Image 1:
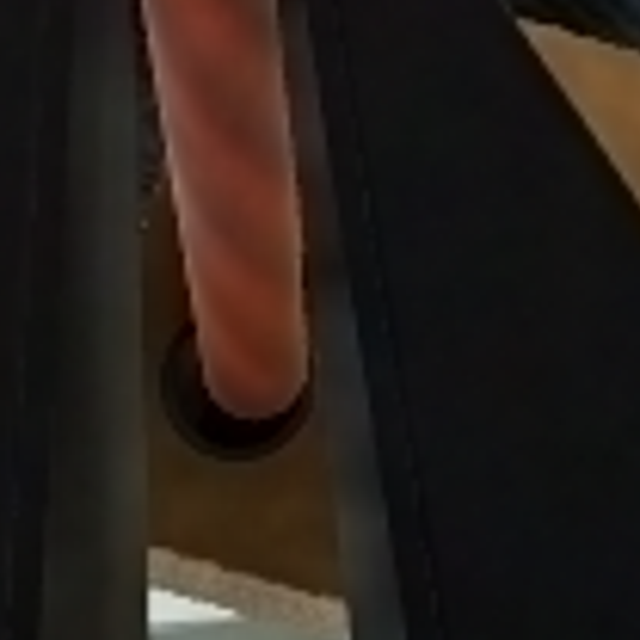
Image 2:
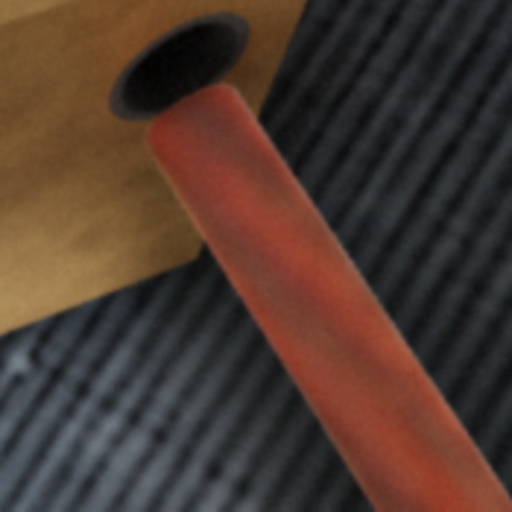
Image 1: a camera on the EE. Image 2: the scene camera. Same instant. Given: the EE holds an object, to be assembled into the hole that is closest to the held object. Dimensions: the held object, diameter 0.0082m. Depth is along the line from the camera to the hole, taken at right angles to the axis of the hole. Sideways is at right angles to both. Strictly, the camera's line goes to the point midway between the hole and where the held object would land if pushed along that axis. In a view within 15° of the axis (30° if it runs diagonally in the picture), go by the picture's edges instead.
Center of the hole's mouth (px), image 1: (238, 380)
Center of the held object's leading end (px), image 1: (255, 369)
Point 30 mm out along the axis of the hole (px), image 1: (224, 318)
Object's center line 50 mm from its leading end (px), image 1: (231, 155)
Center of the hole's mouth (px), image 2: (180, 68)
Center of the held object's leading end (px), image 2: (187, 113)
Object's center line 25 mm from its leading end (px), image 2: (371, 395)
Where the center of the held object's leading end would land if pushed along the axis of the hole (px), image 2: (163, 79)
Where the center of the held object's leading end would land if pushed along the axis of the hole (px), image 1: (256, 375)
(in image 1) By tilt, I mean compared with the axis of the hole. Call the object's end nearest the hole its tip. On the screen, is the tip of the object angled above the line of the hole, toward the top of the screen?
No
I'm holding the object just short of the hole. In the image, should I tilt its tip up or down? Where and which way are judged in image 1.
Up
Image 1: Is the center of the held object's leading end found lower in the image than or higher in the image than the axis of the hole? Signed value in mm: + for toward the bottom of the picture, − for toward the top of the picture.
-0.4
